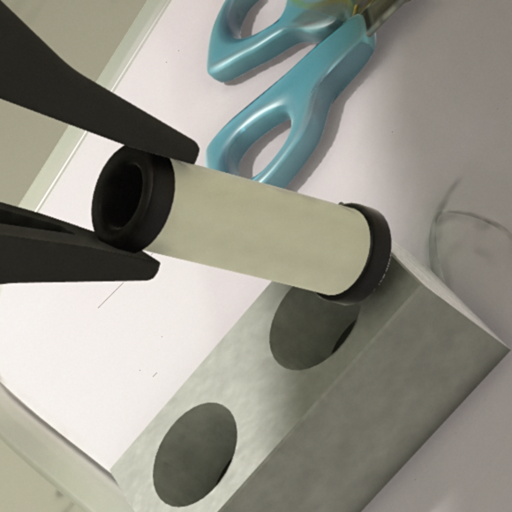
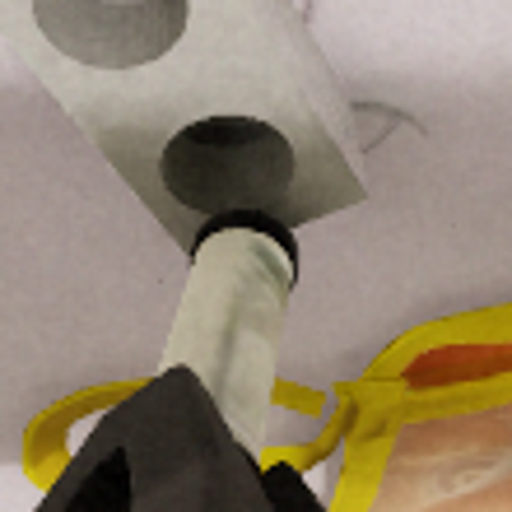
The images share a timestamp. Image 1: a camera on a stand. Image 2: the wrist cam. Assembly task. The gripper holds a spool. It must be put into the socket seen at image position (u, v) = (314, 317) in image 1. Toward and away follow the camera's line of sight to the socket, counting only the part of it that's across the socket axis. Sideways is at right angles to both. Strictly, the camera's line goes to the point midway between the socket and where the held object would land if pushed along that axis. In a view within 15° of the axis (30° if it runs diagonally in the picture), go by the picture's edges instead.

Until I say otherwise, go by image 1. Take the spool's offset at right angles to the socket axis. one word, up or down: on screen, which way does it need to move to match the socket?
down

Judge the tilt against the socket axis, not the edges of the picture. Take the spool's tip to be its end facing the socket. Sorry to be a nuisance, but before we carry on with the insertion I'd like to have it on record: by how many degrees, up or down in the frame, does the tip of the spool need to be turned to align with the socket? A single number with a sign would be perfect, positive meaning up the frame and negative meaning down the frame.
-15°

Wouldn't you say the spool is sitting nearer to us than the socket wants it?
Yes

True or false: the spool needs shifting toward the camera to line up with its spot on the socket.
False

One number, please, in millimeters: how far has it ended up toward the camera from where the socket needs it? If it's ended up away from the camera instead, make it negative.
+6.3 mm
